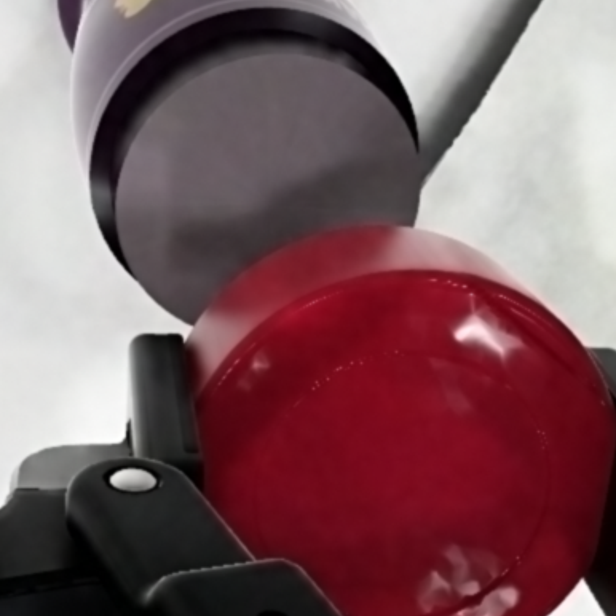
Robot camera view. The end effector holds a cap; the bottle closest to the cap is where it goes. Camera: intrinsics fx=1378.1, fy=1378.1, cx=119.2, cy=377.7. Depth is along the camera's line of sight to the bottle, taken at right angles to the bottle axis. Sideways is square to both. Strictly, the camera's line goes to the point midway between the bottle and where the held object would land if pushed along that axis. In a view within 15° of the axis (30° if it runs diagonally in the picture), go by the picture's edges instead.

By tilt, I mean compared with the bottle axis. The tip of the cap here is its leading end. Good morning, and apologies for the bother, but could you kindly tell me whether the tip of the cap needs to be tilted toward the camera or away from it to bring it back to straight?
Toward
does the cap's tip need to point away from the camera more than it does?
no
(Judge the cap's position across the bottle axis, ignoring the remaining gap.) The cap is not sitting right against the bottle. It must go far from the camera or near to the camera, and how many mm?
Near to the camera, by 17.3 mm.
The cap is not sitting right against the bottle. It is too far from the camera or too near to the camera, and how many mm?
Too far from the camera, by 17.3 mm.
